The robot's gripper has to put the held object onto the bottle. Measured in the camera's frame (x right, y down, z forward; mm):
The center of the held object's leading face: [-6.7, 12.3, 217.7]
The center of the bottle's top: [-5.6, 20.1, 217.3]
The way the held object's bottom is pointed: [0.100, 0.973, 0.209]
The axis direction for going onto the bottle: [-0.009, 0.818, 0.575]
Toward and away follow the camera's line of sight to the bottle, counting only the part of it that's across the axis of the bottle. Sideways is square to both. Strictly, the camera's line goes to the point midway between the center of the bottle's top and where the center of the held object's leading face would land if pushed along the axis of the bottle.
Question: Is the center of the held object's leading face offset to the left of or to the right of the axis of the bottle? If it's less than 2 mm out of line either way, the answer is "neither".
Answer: neither
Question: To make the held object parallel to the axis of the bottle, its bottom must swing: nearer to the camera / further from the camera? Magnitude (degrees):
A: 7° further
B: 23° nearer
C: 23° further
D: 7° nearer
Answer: C
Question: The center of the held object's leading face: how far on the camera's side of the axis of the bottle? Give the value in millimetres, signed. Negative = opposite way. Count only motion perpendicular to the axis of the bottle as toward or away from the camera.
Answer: -4.8
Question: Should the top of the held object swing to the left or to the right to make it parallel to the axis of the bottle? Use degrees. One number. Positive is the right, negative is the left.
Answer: 6
